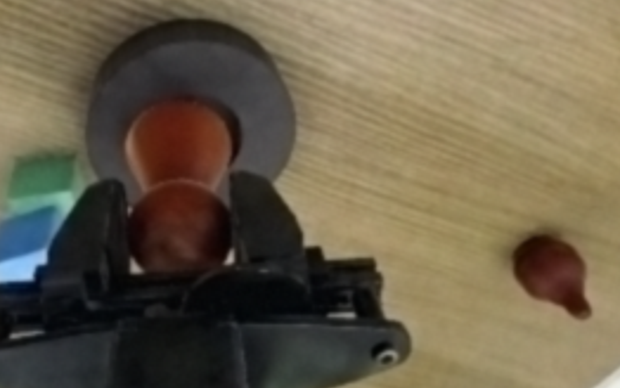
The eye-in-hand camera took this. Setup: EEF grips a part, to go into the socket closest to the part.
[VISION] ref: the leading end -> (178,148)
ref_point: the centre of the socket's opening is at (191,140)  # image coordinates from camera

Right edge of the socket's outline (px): (242,133)
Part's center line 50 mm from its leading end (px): (179,220)
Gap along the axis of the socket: 20.5 mm
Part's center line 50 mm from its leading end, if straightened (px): (189,233)
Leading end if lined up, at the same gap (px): (195,168)
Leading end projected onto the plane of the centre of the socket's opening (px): (175,120)

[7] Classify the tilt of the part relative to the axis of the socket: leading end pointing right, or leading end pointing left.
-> Right

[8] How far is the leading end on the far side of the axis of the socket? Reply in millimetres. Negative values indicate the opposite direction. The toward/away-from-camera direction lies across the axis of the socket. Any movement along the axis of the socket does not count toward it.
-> -10.5

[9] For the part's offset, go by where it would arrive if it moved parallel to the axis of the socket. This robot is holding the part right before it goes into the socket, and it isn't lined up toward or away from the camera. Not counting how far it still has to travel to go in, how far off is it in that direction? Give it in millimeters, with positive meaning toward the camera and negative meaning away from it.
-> +10.5 mm

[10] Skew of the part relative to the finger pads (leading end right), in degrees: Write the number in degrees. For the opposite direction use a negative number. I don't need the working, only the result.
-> 0

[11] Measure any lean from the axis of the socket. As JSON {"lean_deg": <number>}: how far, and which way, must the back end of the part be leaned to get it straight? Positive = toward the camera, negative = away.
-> {"lean_deg": -6}

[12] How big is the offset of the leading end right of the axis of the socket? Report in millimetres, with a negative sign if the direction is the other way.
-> -5.4

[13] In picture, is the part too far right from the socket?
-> No
